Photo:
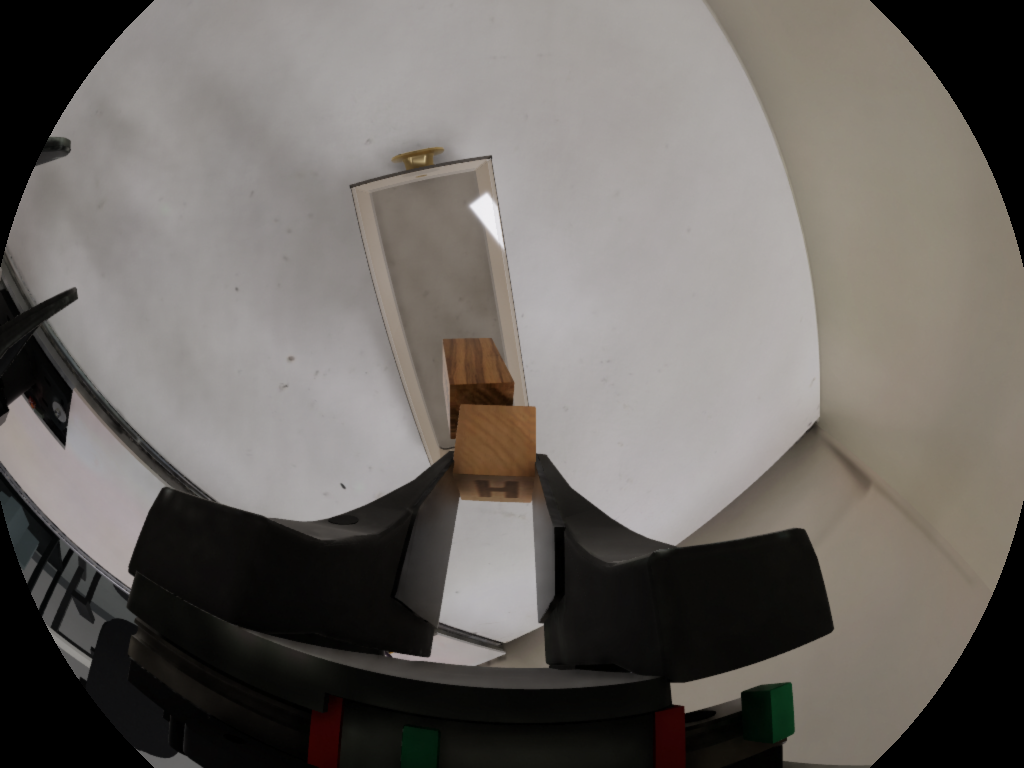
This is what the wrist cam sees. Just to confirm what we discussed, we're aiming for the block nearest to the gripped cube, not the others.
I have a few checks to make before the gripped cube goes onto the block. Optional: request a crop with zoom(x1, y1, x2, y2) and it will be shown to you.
zoom(360, 290, 570, 500)
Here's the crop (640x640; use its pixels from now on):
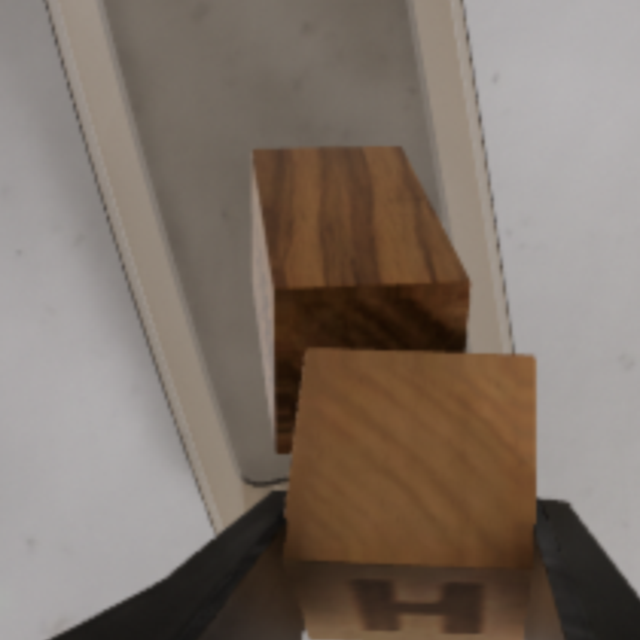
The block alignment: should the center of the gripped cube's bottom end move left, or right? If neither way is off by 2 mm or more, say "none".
left
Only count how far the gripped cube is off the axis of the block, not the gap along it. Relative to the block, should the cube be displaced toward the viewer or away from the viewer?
Away from the viewer
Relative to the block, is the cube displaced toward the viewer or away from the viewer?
Toward the viewer
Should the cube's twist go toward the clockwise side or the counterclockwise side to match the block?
clockwise
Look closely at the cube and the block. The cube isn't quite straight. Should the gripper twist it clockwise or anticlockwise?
clockwise
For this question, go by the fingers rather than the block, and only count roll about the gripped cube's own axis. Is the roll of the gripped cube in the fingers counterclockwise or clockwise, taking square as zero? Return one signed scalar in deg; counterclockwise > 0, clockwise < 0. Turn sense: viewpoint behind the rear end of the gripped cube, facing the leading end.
0.8
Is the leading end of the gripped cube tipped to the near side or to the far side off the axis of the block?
near side
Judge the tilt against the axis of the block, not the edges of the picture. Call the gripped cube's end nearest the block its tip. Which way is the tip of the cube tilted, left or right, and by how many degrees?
Right, 19.0 degrees
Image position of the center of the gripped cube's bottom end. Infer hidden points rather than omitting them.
[423, 408]
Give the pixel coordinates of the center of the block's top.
[370, 371]
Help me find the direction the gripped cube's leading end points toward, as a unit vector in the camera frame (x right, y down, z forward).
[0.03, -0.80, 0.60]
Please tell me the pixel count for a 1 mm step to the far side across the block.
5.6
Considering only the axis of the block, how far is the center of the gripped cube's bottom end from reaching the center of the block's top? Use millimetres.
15.0 mm
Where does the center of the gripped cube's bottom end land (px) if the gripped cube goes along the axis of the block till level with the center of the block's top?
[403, 354]
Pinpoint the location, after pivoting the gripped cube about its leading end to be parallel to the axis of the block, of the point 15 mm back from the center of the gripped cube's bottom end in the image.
[446, 473]
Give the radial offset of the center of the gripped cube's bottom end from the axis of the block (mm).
5.6
